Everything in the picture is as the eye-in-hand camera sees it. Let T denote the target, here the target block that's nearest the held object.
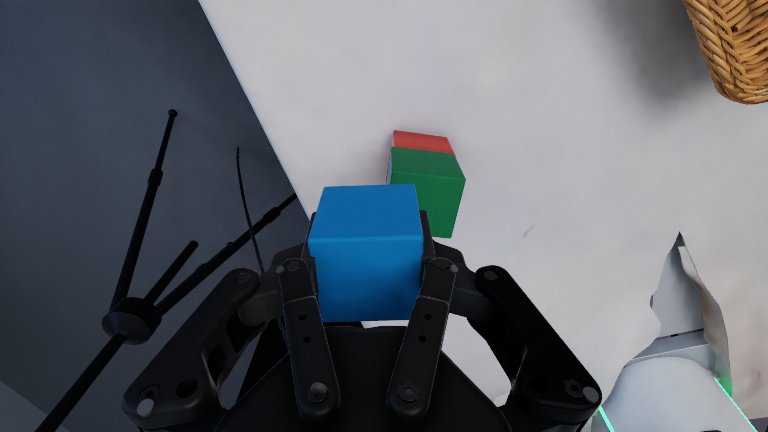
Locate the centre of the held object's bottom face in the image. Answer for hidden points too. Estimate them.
(371, 223)

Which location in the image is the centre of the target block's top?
(423, 207)

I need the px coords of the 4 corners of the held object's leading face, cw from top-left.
(323, 185), (415, 182), (414, 257), (333, 259)

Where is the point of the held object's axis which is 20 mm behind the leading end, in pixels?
(370, 244)

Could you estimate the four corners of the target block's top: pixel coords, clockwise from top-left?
(392, 170), (467, 178), (451, 239), (383, 232)

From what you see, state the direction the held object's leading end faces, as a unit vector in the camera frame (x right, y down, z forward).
[0.00, -0.53, 0.85]

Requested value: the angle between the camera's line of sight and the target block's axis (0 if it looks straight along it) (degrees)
29

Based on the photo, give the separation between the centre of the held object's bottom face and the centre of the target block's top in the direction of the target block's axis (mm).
44.9

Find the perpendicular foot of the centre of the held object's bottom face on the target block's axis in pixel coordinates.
(431, 243)

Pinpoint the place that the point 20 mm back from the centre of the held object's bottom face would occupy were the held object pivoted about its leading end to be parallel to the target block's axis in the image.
(370, 243)

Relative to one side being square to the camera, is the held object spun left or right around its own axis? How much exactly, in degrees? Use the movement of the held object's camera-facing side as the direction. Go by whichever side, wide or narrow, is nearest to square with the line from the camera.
6° left

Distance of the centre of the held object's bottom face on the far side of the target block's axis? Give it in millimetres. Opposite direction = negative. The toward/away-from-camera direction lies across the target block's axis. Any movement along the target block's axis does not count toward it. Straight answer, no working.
-17.2

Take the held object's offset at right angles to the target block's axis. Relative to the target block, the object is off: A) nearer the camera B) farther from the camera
A

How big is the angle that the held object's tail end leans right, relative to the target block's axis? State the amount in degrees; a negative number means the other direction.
0

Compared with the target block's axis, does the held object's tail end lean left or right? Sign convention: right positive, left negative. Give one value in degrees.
0

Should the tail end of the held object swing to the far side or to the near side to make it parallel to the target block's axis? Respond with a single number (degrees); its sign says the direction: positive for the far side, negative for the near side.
-2

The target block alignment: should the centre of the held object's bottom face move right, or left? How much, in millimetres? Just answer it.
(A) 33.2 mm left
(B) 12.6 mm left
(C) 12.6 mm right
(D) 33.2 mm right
D

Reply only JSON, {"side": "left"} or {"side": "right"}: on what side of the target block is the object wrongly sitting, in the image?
{"side": "left"}

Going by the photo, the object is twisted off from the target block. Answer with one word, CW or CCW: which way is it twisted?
CCW

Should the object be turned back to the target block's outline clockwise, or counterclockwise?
clockwise
